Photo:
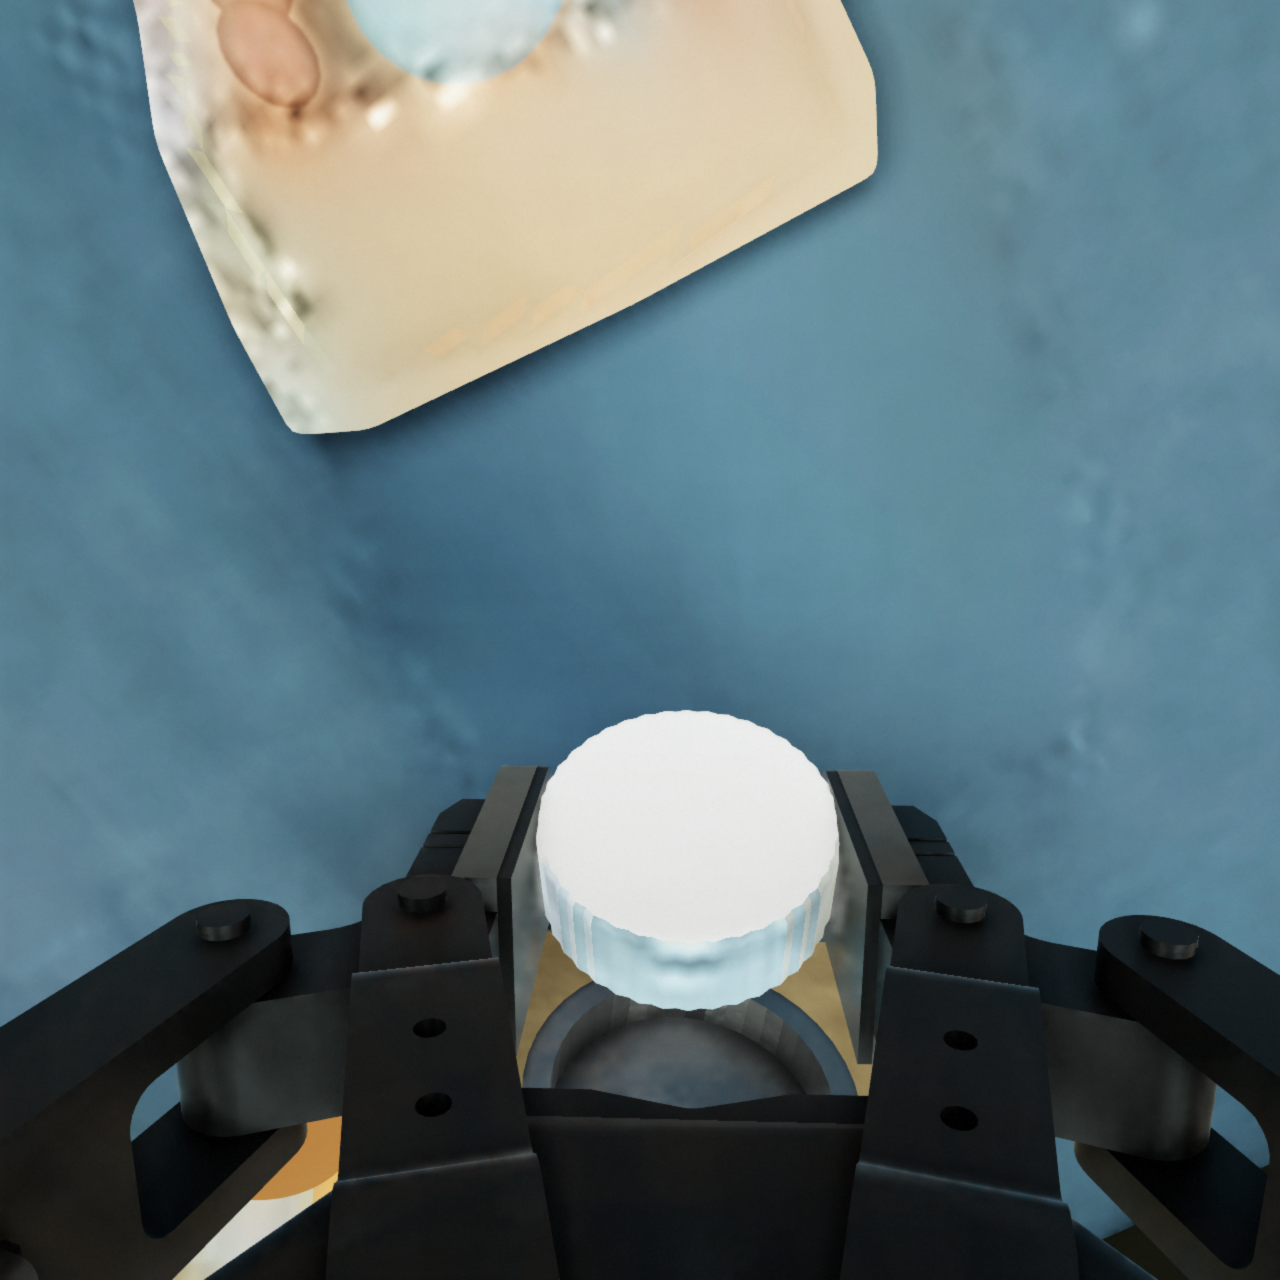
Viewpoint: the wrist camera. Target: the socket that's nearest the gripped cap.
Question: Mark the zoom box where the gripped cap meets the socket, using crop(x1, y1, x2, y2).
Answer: crop(240, 550, 970, 1280)
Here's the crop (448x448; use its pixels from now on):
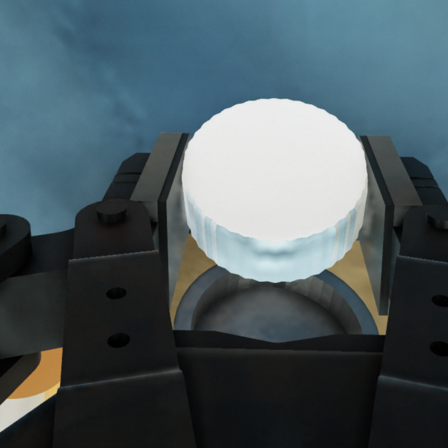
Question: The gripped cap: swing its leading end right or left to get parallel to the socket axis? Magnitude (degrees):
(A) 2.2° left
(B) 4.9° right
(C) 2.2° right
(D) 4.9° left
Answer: D
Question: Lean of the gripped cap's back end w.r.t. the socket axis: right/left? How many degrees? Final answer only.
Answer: Left, 4.9°
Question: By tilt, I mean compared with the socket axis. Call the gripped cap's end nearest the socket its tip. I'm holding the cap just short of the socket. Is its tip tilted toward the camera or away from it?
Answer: Away from the camera.
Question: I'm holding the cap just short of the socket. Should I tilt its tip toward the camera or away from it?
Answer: Toward the camera.
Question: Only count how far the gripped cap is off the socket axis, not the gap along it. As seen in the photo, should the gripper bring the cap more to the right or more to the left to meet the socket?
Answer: It should bring it more to the right.
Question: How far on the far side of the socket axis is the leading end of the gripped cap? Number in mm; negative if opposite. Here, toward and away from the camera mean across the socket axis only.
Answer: 2.5
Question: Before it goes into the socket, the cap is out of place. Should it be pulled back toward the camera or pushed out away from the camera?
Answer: Pulled back
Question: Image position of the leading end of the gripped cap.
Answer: (274, 203)
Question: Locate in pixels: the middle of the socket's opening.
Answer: (277, 332)
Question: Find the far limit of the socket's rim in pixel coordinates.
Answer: (288, 266)
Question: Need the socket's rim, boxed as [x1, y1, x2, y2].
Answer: [190, 265, 364, 415]
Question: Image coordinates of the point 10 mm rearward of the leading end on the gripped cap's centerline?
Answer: (274, 174)
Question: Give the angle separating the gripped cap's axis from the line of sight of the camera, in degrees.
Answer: 36.8°
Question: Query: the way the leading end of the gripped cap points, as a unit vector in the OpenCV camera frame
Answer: [0.02, 0.75, 0.66]
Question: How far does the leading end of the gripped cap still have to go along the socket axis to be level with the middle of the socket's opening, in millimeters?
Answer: 38.1 mm
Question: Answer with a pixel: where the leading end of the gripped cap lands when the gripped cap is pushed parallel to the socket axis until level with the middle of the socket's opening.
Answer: (254, 318)
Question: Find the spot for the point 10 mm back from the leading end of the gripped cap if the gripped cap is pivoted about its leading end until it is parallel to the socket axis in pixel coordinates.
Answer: (280, 168)
